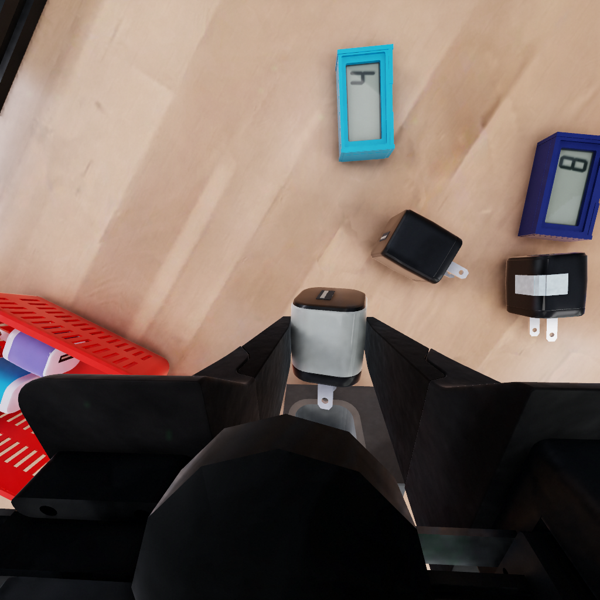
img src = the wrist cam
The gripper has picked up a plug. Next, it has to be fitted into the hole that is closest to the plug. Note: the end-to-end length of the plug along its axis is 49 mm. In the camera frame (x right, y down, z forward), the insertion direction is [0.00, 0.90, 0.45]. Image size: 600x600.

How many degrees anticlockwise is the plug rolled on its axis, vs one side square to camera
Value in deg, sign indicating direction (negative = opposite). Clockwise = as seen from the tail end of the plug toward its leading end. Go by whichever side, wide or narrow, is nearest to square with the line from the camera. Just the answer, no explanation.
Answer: -8

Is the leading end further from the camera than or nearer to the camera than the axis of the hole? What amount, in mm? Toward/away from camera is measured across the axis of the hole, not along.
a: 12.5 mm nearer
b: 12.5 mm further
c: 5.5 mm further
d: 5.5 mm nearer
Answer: d

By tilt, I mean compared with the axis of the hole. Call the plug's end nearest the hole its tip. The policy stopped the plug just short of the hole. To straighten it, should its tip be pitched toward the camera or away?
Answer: Its tip should be pitched away from the camera.

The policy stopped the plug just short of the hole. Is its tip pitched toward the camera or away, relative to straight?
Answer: Its tip is pitched toward the camera.

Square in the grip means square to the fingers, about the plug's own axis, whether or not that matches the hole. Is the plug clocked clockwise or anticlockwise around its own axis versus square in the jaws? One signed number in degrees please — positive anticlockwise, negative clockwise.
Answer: -13

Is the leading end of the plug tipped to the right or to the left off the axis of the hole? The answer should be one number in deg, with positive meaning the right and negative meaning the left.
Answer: 1

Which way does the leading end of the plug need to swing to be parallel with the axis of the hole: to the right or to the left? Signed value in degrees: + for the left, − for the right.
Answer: 1

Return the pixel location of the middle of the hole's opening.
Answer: (324, 429)

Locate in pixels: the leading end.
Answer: (327, 398)

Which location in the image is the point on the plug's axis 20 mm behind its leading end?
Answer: (328, 359)

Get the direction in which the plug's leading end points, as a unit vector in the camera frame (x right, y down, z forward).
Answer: [0.00, 0.96, 0.29]

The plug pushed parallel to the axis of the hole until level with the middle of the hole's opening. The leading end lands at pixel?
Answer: (325, 439)

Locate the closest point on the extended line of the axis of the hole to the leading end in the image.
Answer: (326, 389)
